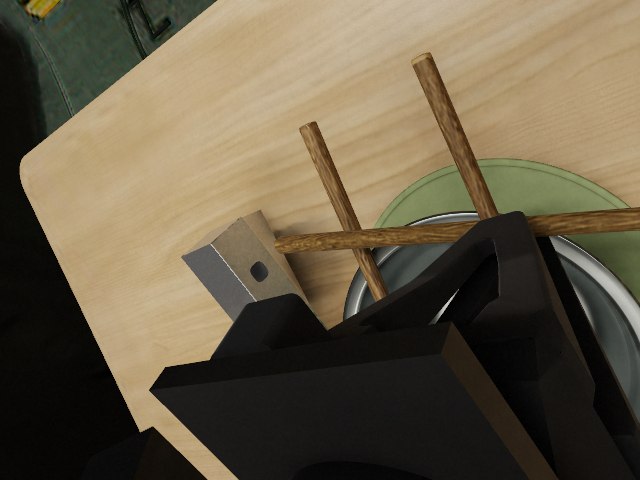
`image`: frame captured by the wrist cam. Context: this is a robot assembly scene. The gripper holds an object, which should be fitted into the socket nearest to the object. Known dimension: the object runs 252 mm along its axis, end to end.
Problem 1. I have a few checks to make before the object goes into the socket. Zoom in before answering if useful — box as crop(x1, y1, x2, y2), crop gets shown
crop(220, 190, 340, 310)
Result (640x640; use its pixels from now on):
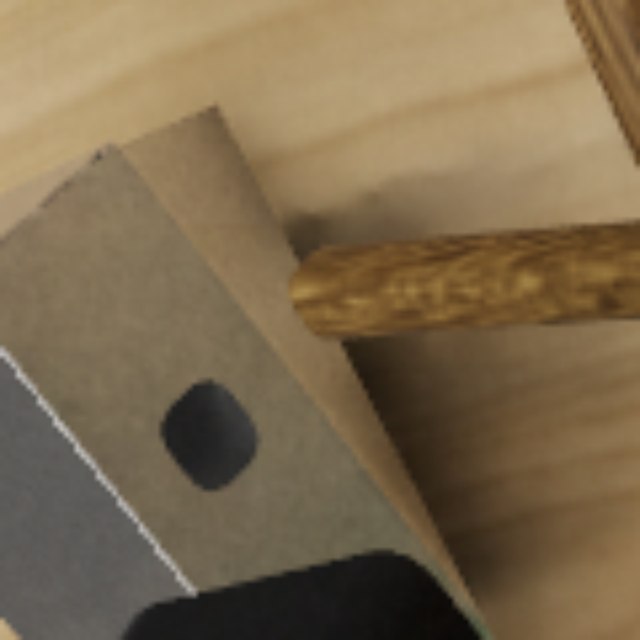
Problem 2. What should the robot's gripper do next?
Tilt the object's rear end 9 deg up in the image and 4 deg farther from the camera, pivoting on its leading end. Shift the object 8.7 mm down in the image. Then push it straight in.
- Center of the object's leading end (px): (324, 292)
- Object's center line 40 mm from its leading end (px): (600, 272)
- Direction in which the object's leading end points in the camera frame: [-0.59, 0.05, 0.81]
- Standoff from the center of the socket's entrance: 25.9 mm
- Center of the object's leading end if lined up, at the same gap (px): (363, 384)
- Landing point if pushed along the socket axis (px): (173, 349)
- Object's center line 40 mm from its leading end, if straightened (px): (602, 187)
